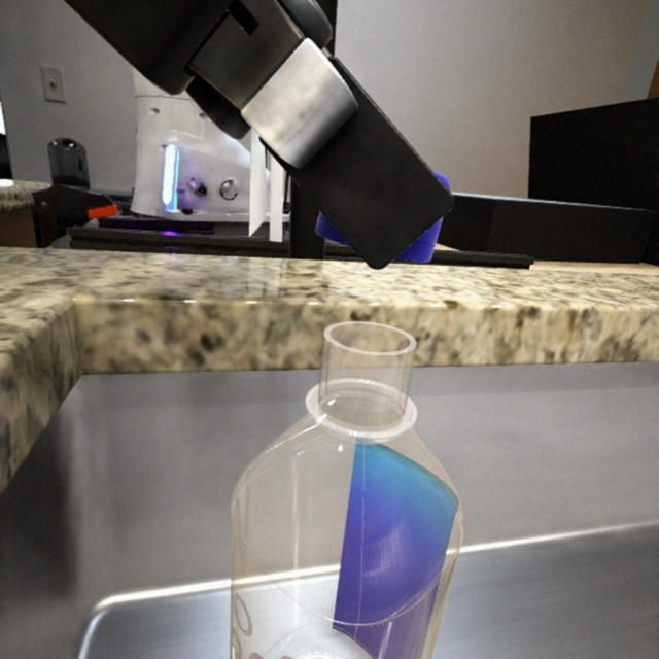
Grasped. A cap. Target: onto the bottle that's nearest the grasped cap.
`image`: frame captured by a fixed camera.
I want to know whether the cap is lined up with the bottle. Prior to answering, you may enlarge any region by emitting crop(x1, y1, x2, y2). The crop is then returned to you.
crop(260, 230, 450, 420)
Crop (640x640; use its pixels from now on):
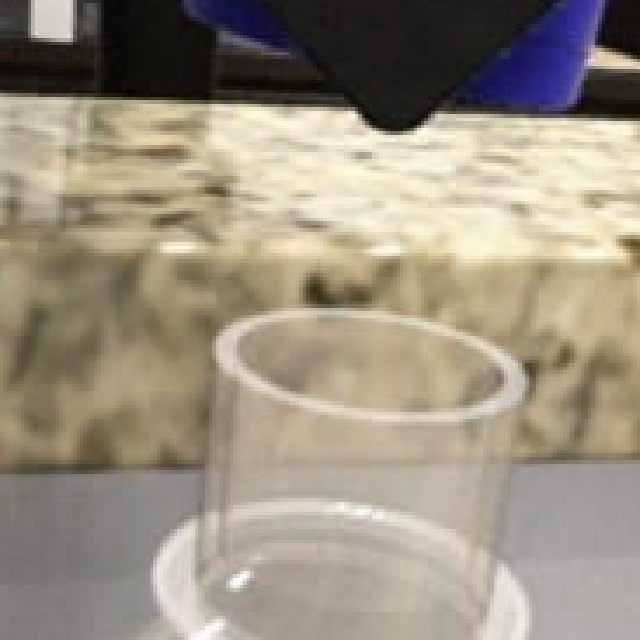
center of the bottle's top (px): (369, 360)
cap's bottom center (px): (378, 55)
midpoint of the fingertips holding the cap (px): (514, 20)
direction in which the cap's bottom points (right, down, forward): [-0.23, 0.92, 0.31]
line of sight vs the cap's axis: 84°
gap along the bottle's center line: 24.3 mm
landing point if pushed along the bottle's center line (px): (341, 356)
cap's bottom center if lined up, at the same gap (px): (408, 58)
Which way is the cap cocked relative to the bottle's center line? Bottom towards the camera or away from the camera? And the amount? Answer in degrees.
towards, 2°
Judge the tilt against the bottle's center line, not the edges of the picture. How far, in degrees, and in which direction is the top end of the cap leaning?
8° to the right
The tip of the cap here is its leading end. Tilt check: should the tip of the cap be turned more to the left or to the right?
right
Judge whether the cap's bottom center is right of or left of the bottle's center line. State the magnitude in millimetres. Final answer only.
left, 2.3 mm
